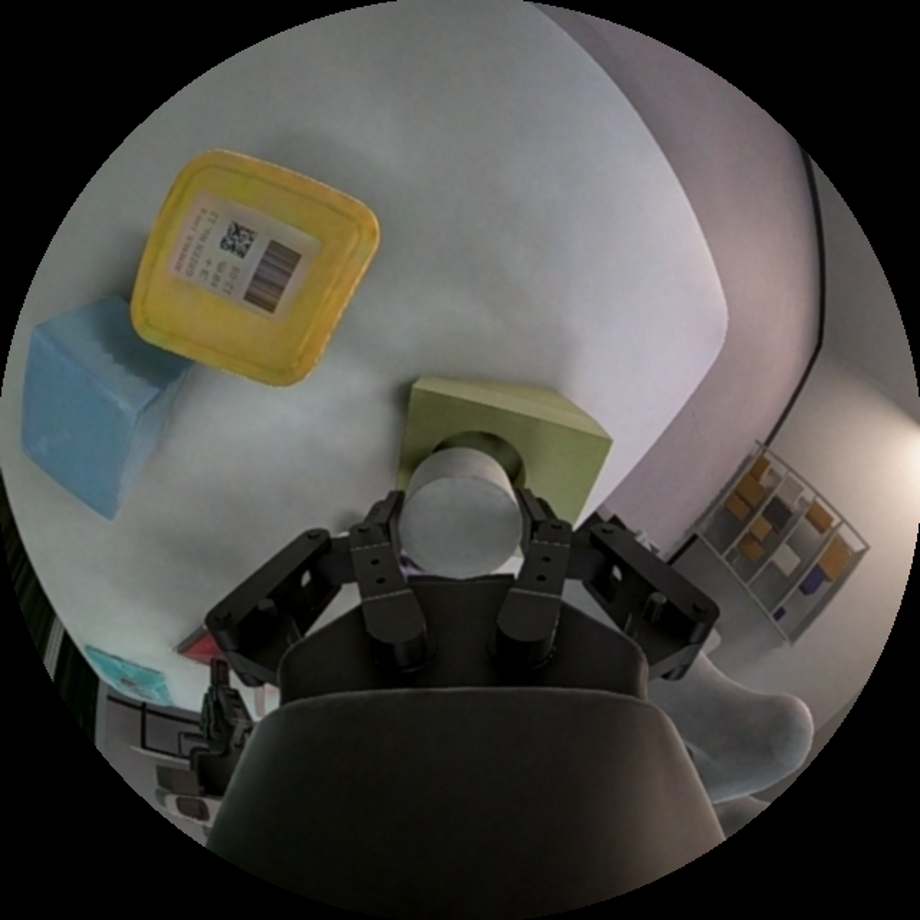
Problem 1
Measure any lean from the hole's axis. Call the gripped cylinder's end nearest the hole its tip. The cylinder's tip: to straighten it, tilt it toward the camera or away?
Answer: Toward, by 7°.
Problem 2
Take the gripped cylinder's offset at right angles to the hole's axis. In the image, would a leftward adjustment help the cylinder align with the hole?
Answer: No
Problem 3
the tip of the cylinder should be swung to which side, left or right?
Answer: right
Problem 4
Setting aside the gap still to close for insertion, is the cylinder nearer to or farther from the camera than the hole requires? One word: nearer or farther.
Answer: farther
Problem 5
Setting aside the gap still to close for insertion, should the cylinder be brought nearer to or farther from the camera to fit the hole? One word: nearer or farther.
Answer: nearer
